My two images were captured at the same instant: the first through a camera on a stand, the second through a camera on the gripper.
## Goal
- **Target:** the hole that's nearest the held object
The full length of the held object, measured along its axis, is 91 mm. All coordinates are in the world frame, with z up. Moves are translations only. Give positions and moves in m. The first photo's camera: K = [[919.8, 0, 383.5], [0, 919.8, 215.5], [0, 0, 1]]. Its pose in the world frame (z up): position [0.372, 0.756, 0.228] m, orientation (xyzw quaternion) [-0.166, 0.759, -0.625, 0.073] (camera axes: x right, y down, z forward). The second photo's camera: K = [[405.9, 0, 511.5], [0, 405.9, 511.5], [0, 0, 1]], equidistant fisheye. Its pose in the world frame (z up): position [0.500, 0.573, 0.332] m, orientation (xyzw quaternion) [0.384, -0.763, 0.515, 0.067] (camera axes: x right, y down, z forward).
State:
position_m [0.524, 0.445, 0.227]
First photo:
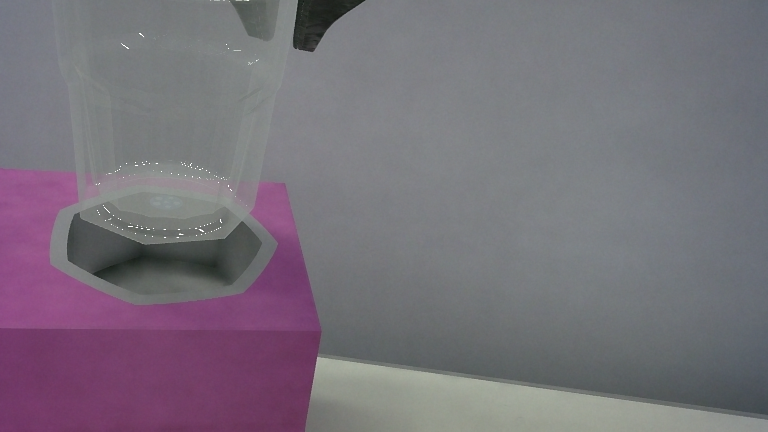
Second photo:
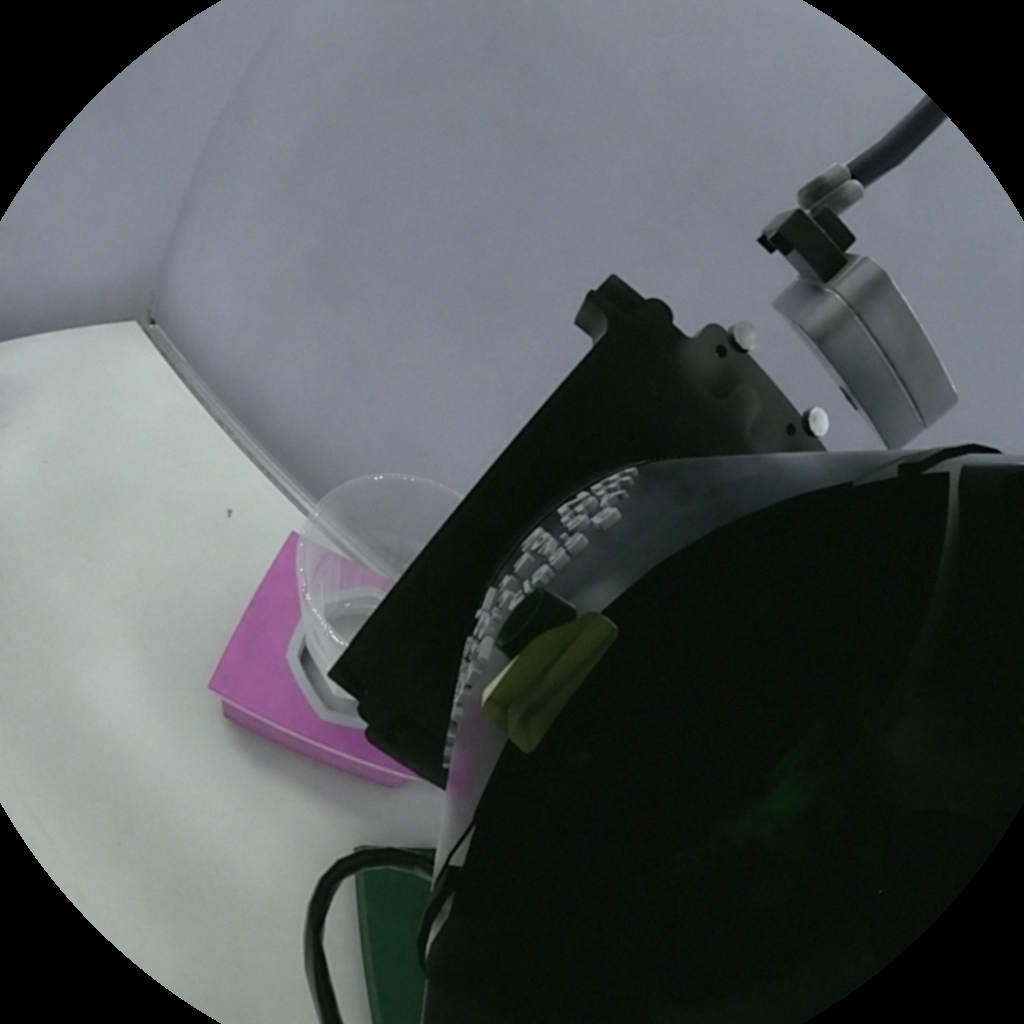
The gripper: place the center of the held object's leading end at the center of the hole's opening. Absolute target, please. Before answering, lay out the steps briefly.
Now at [0.524, 0.445, 0.227]
Move by [0.002, -0.003, -0.014]
x: 0.524 + 0.002 = 0.526
y: 0.445 - 0.003 = 0.442
z: 0.227 - 0.014 = 0.213
Answer: [0.526, 0.442, 0.213]
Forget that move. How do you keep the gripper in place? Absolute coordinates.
[0.524, 0.445, 0.227]
